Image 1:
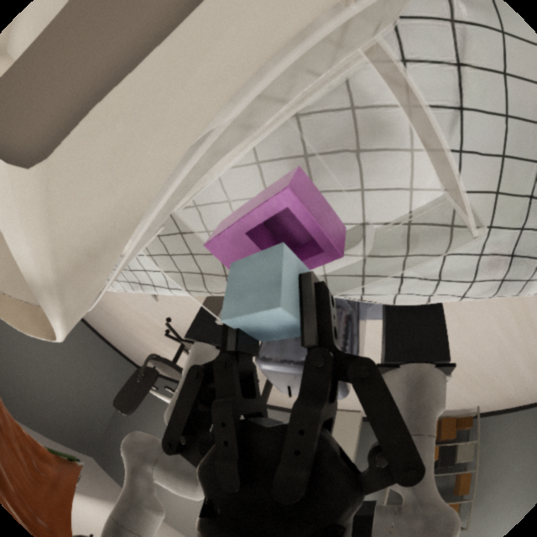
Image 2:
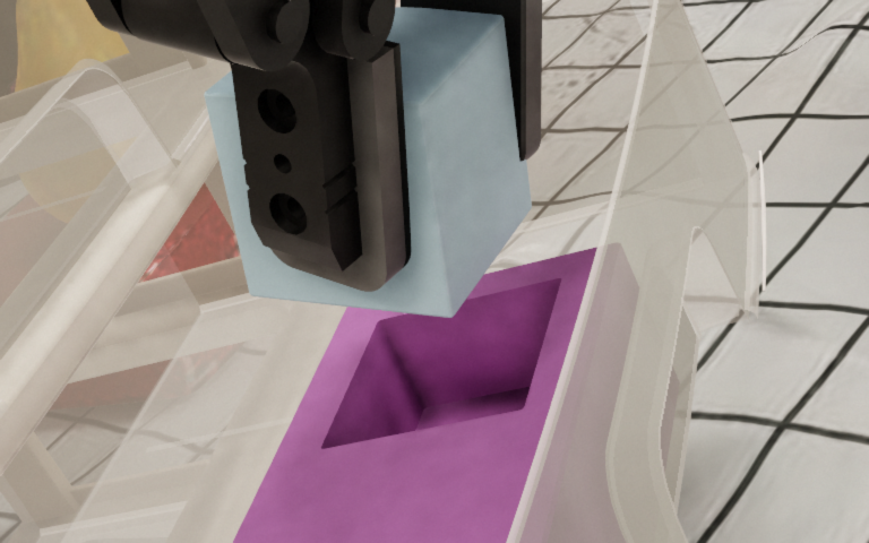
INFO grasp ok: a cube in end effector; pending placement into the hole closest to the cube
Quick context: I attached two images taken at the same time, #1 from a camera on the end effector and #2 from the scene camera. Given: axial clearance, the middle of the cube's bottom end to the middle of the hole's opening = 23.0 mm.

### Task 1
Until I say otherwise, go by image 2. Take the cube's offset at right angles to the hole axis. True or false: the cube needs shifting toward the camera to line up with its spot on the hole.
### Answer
False

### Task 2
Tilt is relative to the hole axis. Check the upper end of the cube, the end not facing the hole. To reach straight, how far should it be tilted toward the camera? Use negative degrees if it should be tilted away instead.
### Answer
-5°

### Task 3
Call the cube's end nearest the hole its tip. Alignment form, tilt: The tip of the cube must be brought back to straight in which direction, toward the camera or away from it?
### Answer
The tip must be brought back 5° toward the camera.

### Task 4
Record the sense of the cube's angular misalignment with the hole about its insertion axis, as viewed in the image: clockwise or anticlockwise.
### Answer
clockwise

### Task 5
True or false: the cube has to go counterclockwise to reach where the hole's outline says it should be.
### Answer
True.

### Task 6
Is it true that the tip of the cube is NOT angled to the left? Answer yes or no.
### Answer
no

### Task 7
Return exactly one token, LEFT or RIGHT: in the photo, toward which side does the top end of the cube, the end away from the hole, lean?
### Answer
RIGHT

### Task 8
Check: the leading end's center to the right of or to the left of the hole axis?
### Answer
right

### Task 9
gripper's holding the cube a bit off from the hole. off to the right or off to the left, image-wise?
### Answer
to the right
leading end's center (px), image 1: (274, 269)
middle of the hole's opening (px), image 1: (283, 242)
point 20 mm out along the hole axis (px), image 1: (275, 263)
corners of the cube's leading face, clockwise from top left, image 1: (230, 262), (283, 241), (316, 276), (266, 290)
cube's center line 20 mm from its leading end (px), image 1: (271, 301)
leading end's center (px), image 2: (394, 251)
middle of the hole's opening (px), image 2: (444, 361)
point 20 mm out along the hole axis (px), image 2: (396, 265)
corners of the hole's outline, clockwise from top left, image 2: (378, 320), (562, 277), (523, 409), (320, 449)
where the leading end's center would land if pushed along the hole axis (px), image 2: (451, 362)
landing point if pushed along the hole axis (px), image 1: (284, 244)

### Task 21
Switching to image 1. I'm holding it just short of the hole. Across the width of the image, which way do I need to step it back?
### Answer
To the left.

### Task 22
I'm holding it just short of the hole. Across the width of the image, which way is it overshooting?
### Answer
To the right.
